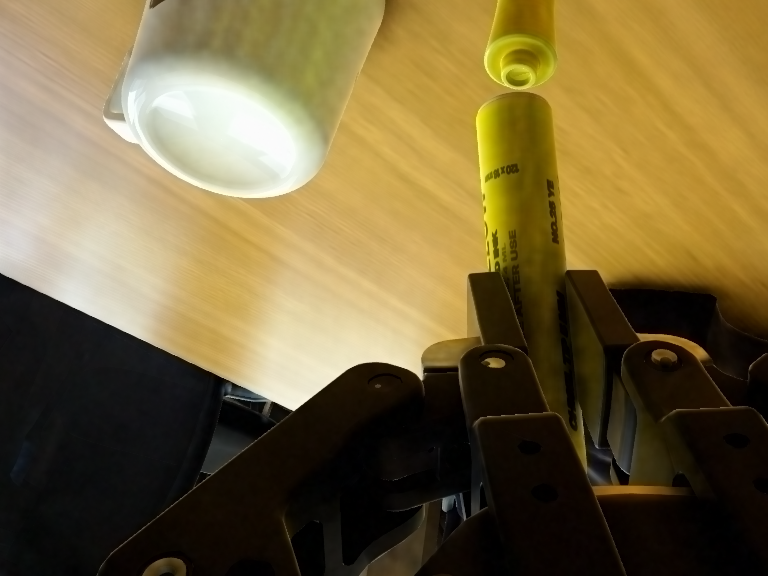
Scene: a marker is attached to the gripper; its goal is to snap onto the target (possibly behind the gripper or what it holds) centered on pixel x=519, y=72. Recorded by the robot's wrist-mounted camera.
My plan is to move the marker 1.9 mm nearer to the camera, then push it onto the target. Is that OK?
No. That move goes the wrong way. Swing the marker's tail end 9° to the left and 11° nearer to the camera, pivoting on its leading end. Move the marker 1.9 mm further from the camera. Then push it straight on.
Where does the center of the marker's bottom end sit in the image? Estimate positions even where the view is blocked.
[513, 111]
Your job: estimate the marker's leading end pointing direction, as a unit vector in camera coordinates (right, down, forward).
[-0.02, -0.94, 0.35]
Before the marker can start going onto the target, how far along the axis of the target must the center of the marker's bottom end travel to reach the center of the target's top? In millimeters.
15.3 mm
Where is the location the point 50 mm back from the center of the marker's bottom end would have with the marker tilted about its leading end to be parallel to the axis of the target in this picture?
[495, 286]
